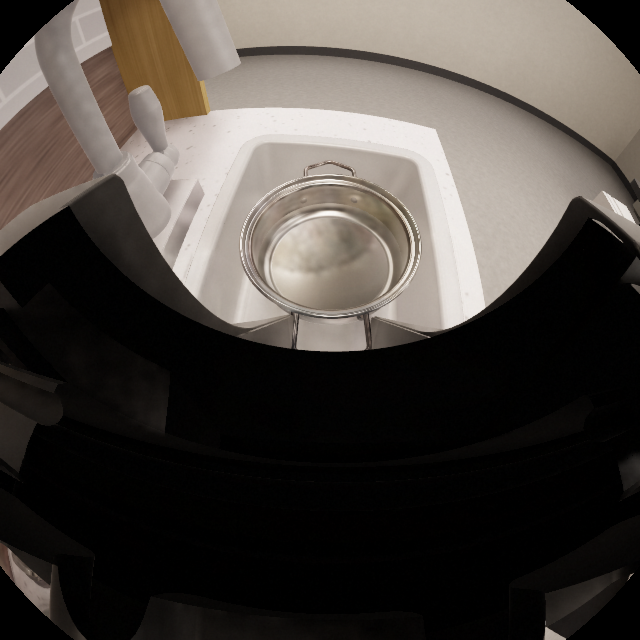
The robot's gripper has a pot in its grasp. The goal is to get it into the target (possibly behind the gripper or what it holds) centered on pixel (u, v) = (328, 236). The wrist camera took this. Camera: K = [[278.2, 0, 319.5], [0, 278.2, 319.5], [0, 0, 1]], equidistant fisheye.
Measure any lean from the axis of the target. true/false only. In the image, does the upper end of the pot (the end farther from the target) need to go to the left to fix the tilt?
false

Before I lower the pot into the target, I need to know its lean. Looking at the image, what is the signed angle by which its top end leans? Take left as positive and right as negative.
3°

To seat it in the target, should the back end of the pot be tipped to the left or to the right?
right

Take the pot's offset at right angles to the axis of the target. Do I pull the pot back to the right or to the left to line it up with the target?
left

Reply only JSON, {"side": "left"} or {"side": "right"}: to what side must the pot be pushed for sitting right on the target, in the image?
{"side": "left"}

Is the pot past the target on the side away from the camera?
No

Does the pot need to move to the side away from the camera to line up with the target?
Yes
